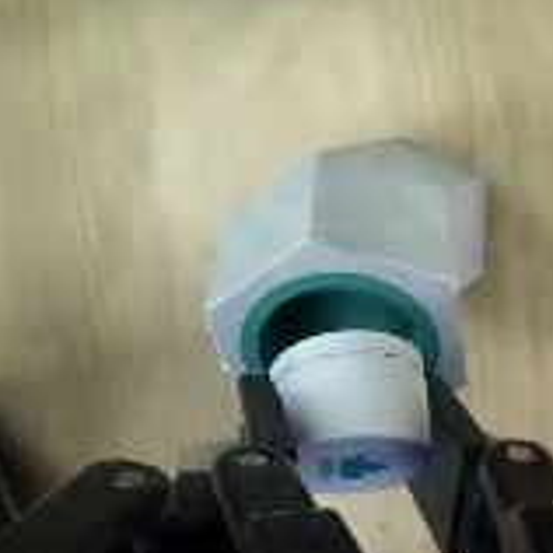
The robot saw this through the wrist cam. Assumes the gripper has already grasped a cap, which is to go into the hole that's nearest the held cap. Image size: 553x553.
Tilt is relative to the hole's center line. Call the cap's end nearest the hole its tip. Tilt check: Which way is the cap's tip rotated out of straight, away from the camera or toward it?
The tip is rotated 16° toward the camera.

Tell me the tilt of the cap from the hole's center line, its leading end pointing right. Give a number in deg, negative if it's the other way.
-7

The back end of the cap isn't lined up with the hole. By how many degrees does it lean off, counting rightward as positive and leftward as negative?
+7°

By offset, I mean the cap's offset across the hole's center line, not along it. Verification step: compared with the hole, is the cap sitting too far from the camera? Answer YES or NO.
NO

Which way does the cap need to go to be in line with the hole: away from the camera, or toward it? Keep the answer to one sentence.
It needs to go away from the camera.

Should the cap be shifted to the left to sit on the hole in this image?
Yes

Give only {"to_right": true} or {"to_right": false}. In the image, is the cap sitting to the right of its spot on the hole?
{"to_right": true}

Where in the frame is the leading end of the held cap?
(346, 369)

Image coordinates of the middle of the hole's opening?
(339, 351)

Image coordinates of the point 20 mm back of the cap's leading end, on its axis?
(353, 465)

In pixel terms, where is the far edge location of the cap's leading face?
(341, 403)

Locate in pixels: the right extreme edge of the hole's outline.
(421, 355)

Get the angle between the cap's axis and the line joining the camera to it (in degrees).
62°

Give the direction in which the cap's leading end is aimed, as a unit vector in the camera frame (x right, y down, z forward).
[0.02, -0.83, 0.55]

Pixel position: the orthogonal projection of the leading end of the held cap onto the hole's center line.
(337, 379)

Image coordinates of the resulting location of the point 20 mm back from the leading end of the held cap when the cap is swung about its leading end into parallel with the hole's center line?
(341, 449)

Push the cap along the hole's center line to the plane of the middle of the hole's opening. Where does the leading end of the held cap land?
(347, 341)
